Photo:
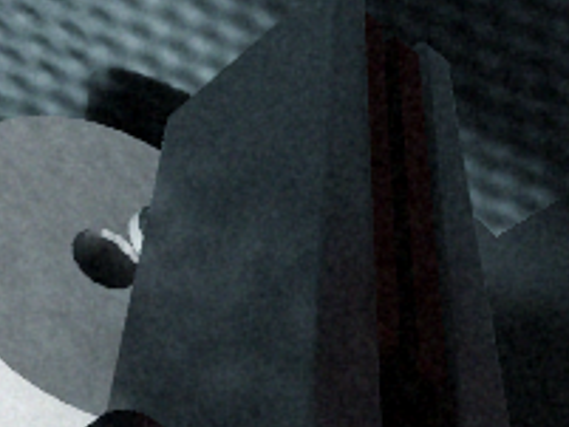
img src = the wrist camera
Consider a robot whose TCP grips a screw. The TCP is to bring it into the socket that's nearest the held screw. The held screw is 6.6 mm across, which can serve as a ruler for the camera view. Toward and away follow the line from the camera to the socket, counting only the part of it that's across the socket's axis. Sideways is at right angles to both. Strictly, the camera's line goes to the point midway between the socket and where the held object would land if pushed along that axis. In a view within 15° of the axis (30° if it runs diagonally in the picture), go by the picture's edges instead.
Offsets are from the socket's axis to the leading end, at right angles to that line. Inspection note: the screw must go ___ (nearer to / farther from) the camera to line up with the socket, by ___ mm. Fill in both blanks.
Farther from, 4 mm

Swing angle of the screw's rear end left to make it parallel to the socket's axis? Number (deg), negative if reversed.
16
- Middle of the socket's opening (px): [106, 258]
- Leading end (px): [145, 247]
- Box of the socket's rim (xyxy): [72, 228, 140, 289]
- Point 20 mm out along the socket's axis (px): [189, 127]
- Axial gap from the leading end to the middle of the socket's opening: 8 mm
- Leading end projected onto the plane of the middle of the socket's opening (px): [114, 296]
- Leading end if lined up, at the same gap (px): [137, 210]
